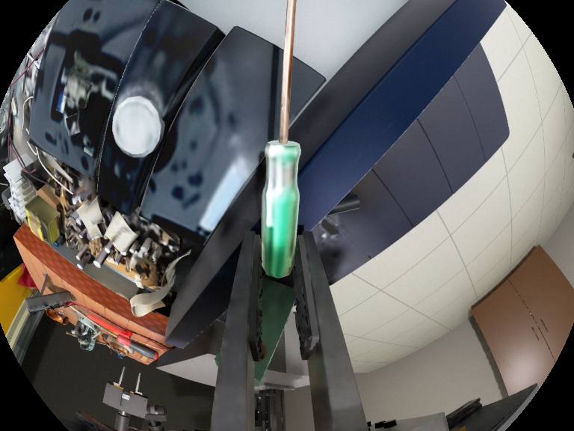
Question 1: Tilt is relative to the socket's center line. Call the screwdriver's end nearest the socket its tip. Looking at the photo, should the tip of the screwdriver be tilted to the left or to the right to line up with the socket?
To the left.

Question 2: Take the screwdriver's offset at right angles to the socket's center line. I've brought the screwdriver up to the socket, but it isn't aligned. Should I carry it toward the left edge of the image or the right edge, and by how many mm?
The left edge, 6 mm

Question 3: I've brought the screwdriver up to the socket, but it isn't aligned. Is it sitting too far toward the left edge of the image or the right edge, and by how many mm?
The right edge, 6 mm

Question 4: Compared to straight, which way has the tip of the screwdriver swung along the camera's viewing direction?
Toward the camera

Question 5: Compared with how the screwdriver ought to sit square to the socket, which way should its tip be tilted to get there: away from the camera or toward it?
Away from the camera

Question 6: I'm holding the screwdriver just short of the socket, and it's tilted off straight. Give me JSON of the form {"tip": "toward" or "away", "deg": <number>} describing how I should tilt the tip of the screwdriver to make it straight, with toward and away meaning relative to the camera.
{"tip": "away", "deg": 3}
